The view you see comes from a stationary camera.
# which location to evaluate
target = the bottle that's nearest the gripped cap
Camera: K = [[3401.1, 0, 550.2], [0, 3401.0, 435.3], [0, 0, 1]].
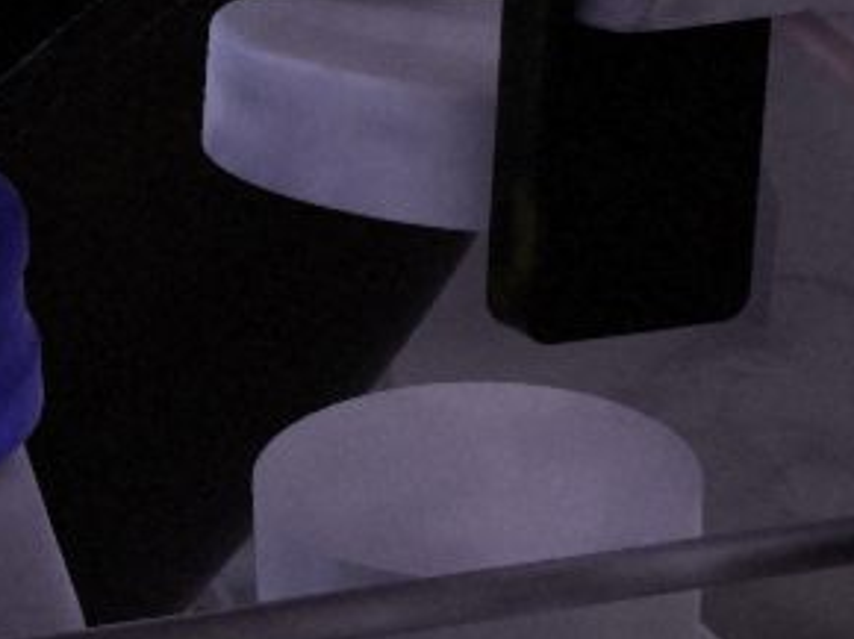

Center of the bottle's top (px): (477, 474)
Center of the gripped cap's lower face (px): (471, 168)
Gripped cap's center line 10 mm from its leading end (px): (482, 54)
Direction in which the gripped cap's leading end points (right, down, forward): [-0.11, 0.95, 0.29]
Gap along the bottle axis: 29.6 mm
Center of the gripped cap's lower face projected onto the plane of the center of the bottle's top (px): (472, 474)
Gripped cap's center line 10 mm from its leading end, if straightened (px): (470, 58)

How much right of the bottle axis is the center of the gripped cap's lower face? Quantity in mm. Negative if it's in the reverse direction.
-0.4

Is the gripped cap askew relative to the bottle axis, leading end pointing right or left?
Left

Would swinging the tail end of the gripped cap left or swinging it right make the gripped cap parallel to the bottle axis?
Left

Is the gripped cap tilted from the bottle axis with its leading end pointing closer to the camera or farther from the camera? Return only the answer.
Closer

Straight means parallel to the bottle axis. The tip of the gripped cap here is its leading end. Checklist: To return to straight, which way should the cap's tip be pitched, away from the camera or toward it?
The tip should be pitched 8° away from the camera.
